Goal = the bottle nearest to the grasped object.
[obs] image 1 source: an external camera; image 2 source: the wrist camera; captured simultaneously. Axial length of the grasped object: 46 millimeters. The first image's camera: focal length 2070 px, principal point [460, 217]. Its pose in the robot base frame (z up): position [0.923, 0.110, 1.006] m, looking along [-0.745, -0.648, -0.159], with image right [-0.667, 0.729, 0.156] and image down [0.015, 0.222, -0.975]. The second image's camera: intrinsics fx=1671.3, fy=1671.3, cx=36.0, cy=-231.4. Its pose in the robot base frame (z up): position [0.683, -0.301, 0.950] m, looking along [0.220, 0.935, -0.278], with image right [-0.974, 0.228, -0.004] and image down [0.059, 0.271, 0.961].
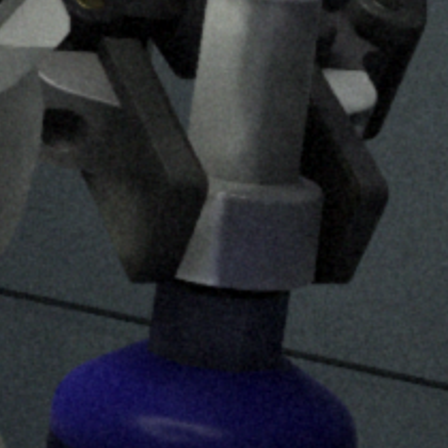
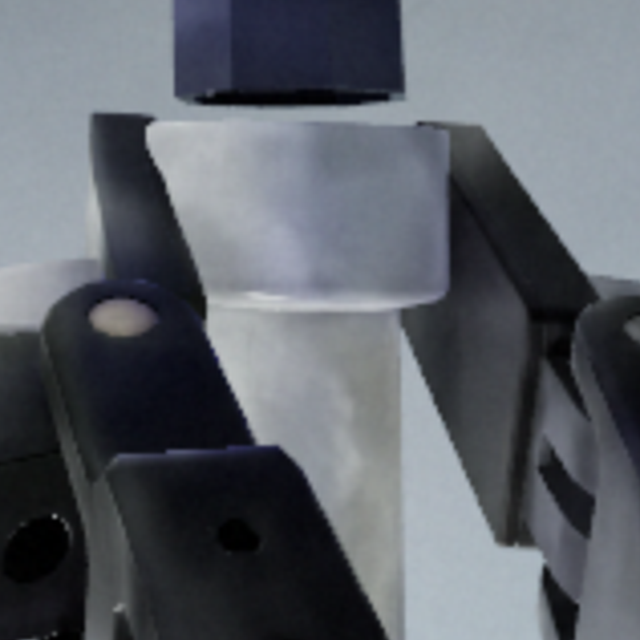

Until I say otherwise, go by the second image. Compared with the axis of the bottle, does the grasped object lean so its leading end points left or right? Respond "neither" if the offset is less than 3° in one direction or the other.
neither
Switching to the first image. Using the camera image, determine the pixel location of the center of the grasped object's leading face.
[227, 267]
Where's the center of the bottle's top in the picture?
[225, 284]
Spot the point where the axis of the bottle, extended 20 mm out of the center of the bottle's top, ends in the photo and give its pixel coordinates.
[241, 164]
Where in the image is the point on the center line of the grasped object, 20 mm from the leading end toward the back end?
[244, 148]
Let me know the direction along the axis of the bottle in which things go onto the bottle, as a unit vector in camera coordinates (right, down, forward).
[-0.16, 0.97, 0.16]
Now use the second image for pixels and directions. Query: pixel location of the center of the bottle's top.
[291, 98]
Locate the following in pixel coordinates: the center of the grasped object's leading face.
[295, 127]
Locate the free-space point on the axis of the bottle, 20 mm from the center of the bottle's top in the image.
[300, 316]
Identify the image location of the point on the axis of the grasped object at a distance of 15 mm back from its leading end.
[297, 291]
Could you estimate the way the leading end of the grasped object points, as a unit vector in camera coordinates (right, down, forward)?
[0.02, -0.97, 0.24]
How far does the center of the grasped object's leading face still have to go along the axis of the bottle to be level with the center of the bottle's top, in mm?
2.7 mm
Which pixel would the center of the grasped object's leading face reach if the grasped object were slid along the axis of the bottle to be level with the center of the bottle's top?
[294, 98]
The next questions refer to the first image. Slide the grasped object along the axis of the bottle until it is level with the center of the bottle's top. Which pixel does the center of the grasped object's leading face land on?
[225, 283]
